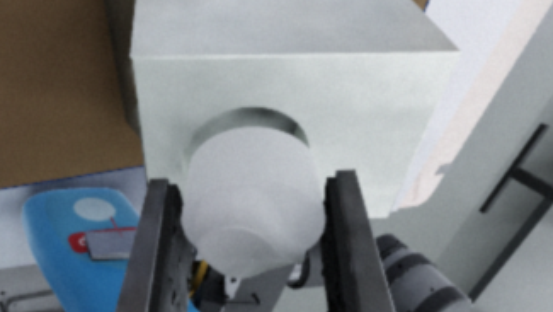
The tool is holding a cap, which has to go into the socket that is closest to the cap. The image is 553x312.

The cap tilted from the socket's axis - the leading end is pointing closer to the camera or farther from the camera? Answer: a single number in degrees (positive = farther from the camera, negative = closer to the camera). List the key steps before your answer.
If it were straight, the cap would be seen about 43° from end-on
It's seen about 47° from end-on
Its rear end leans 47 - 43 = 4° farther from the camera, so its leading end points closer to the camera
Final answer: -4

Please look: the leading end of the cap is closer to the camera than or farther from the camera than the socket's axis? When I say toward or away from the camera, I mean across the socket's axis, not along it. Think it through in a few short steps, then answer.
Leading end at (252, 175), socket at (246, 161)
Gap along the axis ≈ 11.3 mm
Pushed straight in, it lands at (246, 147)
Its miss has a component of 14.5 px closer to the camera
Scale that way ≈ 2.87 px/mm
Offset = 14.5 / 2.87 = 5.1 mm
Final answer: closer

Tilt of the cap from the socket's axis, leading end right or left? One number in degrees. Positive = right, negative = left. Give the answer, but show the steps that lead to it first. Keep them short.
Leading end at (252, 175)
20 mm back along its center line: (252, 243)
If it were straight, that would be at (265, 238)
The difference has a component of 13.6 px left
At about 4.61 px/mm, that's 13.6 / 4.61 = 3.0 mm
Its rear end leans asin(3.0 / 20) = 9° that way, so its leading end points right
Final answer: 9

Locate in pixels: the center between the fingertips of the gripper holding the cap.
(253, 211)

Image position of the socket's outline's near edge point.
(235, 108)

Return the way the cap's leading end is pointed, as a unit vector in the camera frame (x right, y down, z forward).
[0.04, -0.79, 0.62]

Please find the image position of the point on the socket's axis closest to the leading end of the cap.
(251, 190)

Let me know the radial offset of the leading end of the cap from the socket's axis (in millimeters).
5.1 mm
